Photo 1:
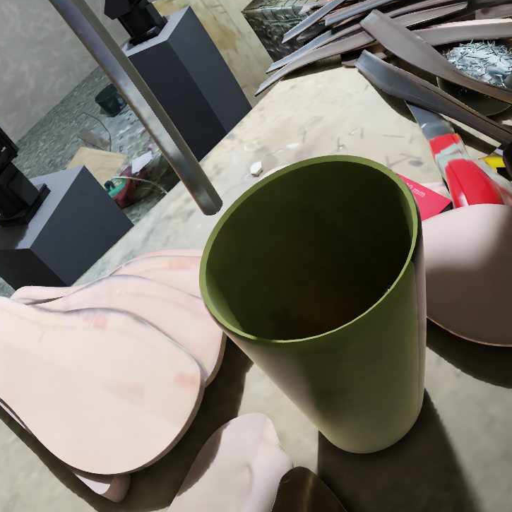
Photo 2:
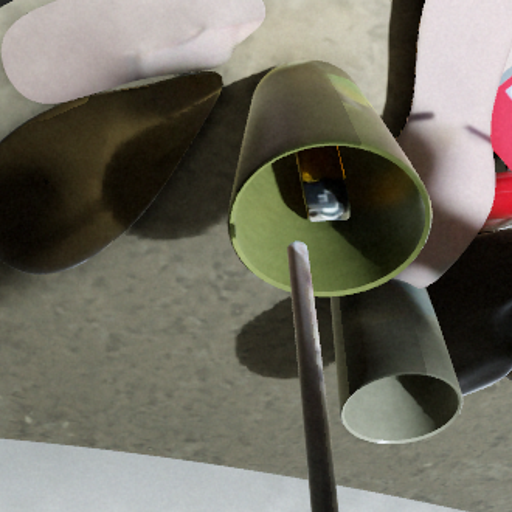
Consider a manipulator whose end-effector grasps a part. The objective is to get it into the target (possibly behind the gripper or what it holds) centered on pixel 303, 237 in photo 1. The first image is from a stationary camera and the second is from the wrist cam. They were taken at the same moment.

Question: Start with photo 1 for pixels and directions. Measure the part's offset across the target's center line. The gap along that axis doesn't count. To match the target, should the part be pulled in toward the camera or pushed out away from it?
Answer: Pushed out

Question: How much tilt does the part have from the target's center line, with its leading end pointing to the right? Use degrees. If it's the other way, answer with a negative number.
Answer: -1
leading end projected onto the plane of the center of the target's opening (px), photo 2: (291, 200)
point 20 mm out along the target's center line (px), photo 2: (337, 258)
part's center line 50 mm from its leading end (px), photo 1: (108, 55)
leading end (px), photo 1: (214, 209)
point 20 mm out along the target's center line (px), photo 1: (280, 191)
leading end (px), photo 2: (296, 247)
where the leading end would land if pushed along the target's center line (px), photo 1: (254, 273)
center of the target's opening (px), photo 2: (331, 226)
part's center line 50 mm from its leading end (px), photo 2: (310, 363)
